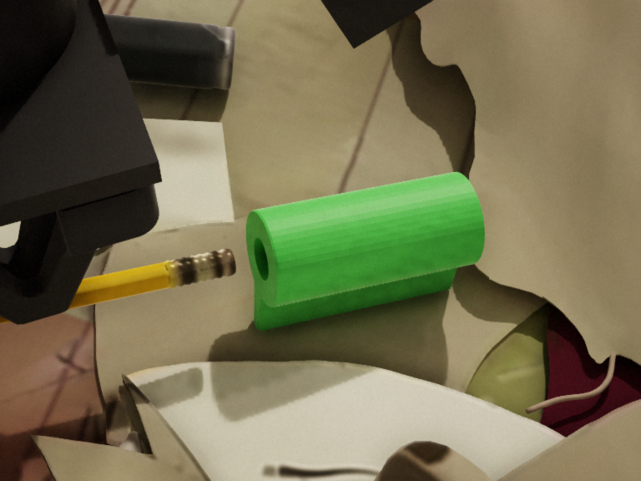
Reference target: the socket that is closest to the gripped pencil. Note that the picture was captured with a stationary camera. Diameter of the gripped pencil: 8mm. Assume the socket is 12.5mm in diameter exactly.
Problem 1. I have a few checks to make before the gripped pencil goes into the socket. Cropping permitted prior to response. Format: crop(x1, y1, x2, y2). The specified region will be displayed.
crop(120, 150, 300, 330)
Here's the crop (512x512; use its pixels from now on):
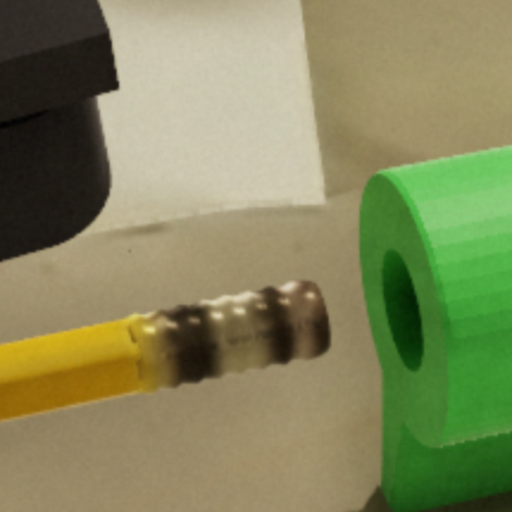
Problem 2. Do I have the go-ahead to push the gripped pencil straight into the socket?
Yes. It's lined up and straight, so push it straight in.
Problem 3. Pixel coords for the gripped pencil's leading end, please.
(319, 316)
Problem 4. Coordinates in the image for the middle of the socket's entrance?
(402, 310)
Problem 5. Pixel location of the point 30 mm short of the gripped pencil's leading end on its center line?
(18, 380)
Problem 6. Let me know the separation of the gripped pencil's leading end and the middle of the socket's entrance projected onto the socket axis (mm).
8.7 mm
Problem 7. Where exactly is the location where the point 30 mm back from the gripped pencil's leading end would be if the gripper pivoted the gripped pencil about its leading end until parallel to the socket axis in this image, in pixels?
(17, 377)
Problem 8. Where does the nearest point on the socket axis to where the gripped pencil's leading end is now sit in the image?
(318, 327)
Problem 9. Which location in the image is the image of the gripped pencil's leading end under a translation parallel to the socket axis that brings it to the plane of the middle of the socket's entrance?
(403, 299)
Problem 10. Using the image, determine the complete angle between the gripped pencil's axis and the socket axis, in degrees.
1°
